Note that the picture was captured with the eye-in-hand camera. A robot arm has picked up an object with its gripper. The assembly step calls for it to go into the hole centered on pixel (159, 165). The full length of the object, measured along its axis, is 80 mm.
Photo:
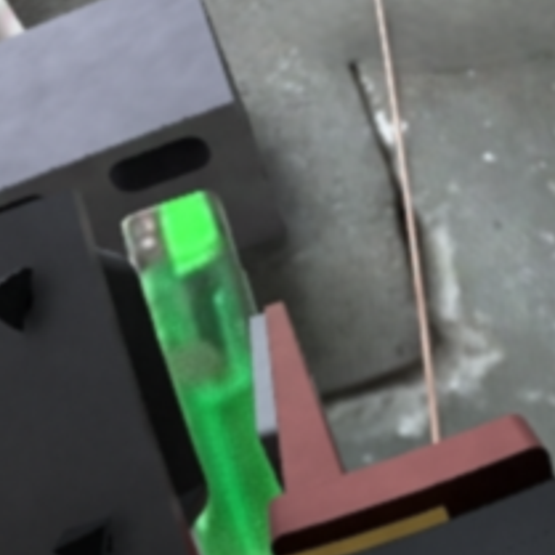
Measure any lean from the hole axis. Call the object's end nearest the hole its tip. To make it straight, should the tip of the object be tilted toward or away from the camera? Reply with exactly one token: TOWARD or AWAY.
AWAY

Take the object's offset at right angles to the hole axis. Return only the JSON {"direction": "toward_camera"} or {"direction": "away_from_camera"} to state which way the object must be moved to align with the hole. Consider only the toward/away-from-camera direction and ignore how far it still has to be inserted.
{"direction": "away_from_camera"}
